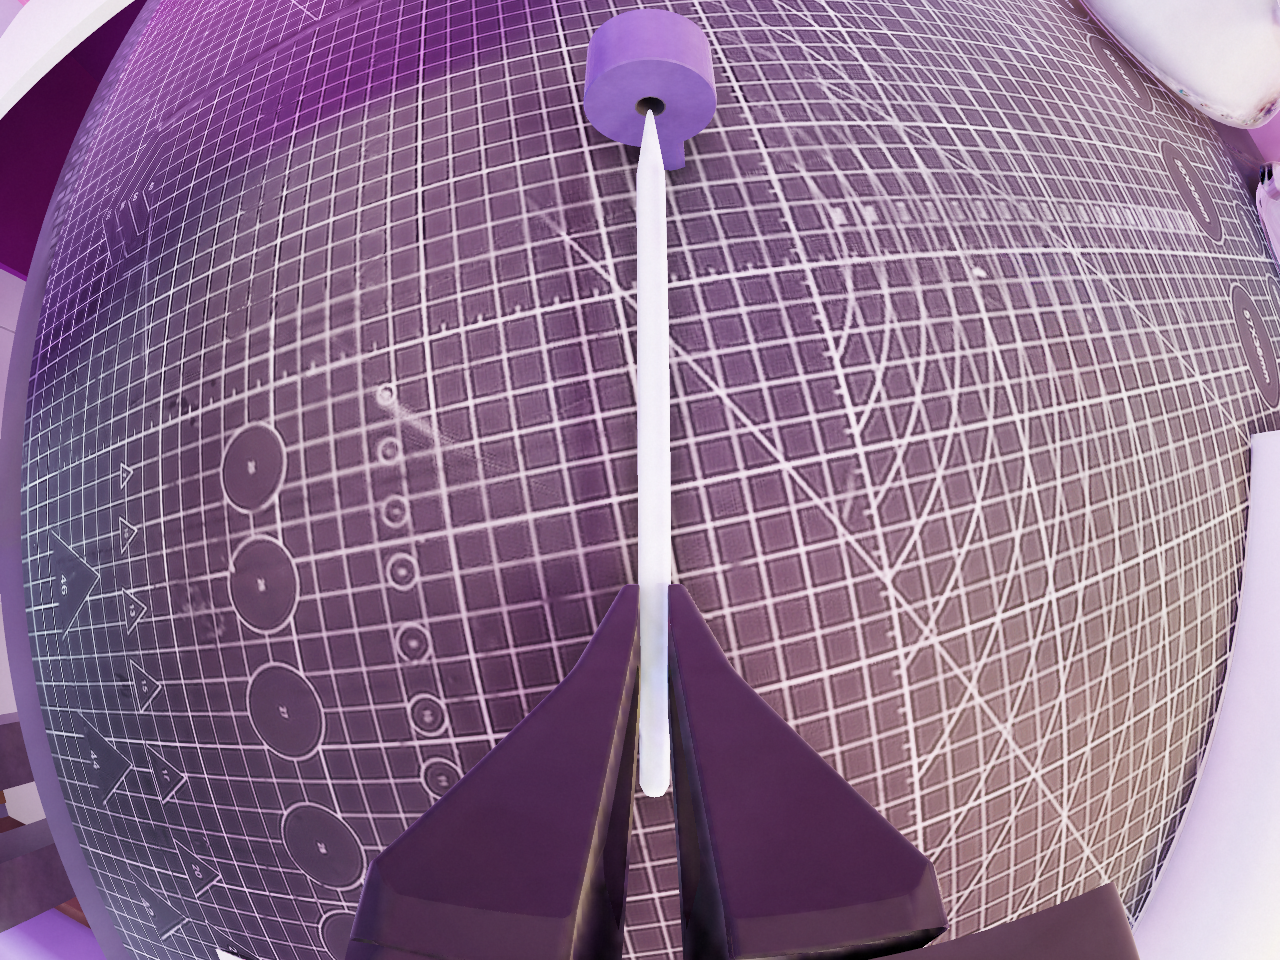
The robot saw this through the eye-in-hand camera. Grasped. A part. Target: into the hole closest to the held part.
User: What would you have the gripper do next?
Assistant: Swing the part's rear end 7° nearer to the camera, pivoting on its leading end. Shift the part 2 mm further from the camera. Then guide it straight in.
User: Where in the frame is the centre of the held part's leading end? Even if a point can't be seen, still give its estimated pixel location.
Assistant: (649, 110)
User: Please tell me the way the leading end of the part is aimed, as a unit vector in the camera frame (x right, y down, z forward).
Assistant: [-0.01, -1.00, 0.01]
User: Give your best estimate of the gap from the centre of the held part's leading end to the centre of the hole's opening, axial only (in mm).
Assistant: 3 mm
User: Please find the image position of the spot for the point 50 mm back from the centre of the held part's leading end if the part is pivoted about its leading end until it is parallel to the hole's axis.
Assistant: (653, 292)
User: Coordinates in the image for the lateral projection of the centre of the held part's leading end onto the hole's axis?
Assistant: (650, 115)
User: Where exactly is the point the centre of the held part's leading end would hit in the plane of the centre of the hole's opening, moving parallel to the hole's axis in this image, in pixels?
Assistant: (649, 102)
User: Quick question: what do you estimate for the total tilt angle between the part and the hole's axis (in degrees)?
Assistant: 7°
